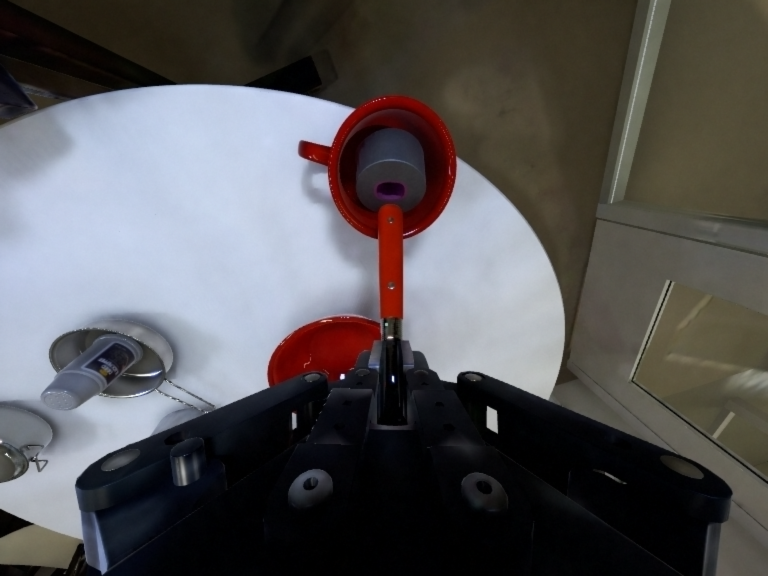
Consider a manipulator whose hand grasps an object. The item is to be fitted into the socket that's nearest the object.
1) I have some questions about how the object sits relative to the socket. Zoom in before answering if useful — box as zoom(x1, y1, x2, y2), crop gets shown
zoom(330, 160, 450, 280)
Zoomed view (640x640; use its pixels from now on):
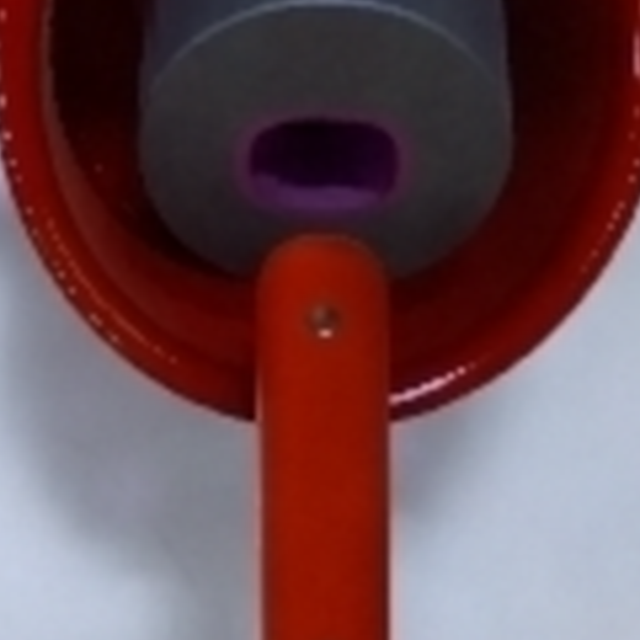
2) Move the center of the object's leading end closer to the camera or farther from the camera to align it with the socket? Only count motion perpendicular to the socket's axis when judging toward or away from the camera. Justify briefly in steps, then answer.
Leading end at (320, 246), socket at (323, 166)
Gap along the axis ≈ 11.9 mm
Pushed straight in, it lands at (321, 182)
Its miss has a component of 16.2 px farther from the camera
Scale that way ≈ 5.41 px/mm
Offset = 16.2 / 5.41 = 3.0 mm
Final answer: closer
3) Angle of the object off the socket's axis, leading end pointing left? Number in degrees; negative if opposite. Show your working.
Leading end at (320, 246)
50 mm back along its center line: (325, 559)
If it were straight, that would be at (320, 560)
The difference has a component of 4.9 px right
At about 8.12 px/mm, that's 4.9 / 8.12 = 0.6 mm
Its back end leans asin(0.6 / 50) = 1° that way, so its leading end points left
Final answer: +1
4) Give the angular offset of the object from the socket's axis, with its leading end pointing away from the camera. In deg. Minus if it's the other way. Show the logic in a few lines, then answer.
Leading end at (320, 246)
50 mm back along its center line: (325, 559)
If it were straight, that would be at (320, 560)
The difference has a component of 0.7 px closer to the camera
At about 4.05 px/mm, that's 0.7 / 4.05 = 0.2 mm
Its back end leans asin(0.2 / 50) = 0° that way
Final answer: 0
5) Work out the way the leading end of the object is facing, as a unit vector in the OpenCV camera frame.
[0.00, -0.91, 0.42]
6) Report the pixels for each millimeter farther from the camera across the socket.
5.5
